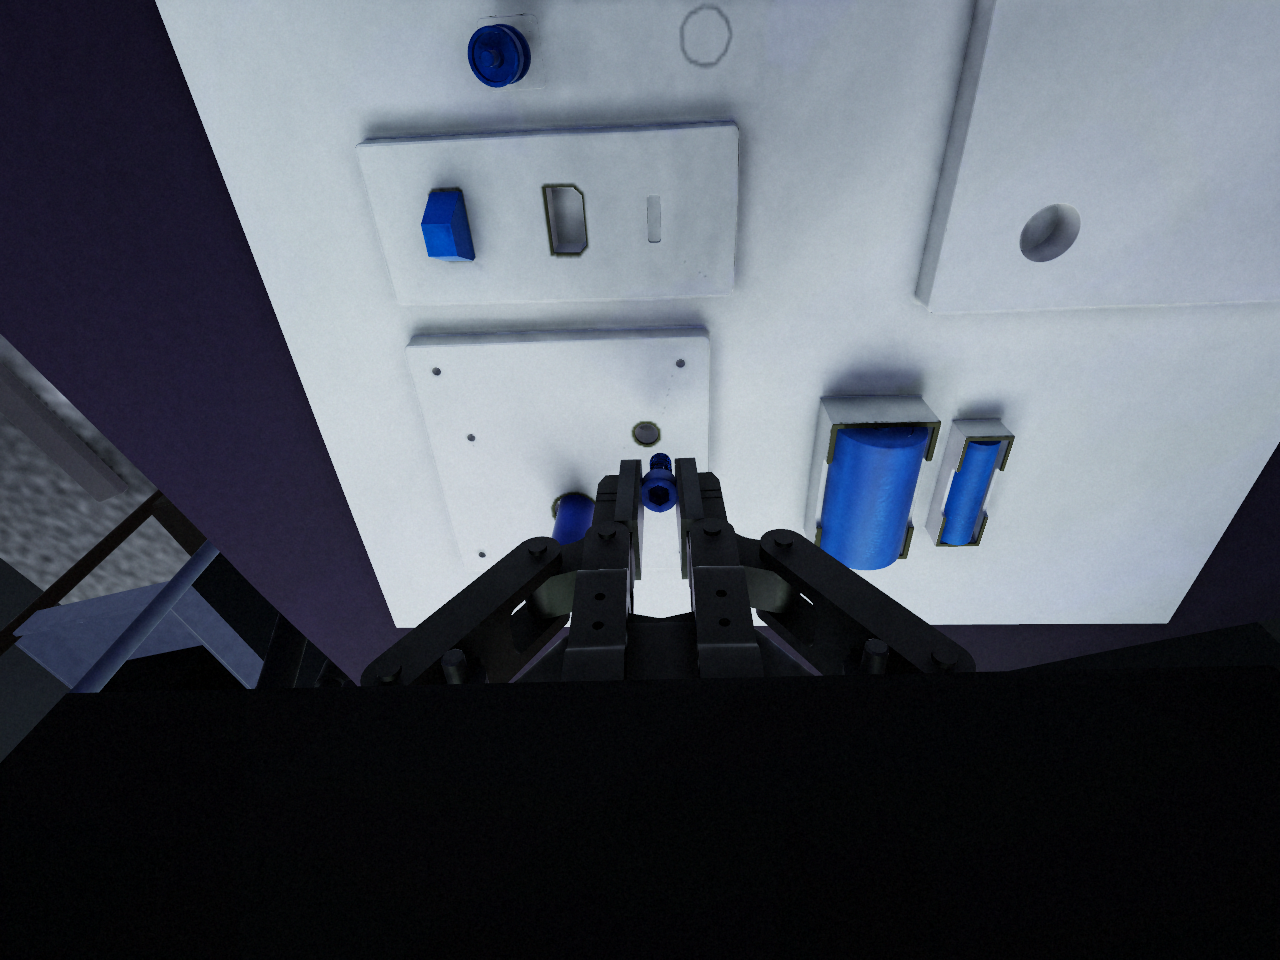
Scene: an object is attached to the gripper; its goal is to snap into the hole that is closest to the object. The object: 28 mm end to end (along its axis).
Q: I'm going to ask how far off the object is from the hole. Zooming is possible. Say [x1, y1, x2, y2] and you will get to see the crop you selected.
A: [610, 380, 760, 530]
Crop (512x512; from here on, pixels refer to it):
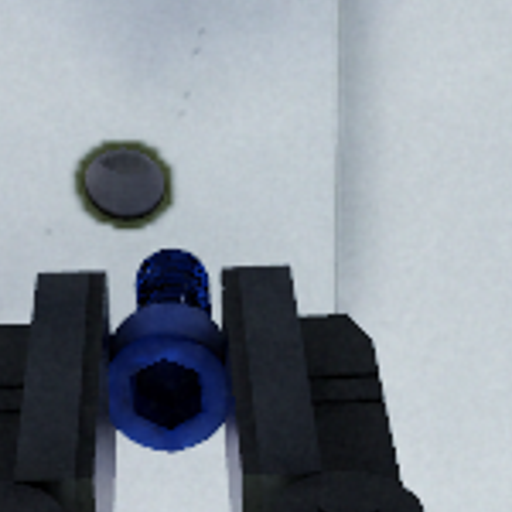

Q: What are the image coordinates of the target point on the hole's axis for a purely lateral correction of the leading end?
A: (120, 281)

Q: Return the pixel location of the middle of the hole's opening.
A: (125, 185)

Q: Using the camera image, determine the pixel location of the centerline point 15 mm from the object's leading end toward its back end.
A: (170, 337)

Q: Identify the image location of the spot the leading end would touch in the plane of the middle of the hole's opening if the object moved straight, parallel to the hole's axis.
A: (173, 184)

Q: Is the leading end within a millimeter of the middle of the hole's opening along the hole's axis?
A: No

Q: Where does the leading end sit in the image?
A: (172, 280)

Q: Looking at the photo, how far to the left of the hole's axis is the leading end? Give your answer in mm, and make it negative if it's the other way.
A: -5.5

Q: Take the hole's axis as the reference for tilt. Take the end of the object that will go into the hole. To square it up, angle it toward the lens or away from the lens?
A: Toward the lens

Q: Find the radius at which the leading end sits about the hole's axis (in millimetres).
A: 5.5
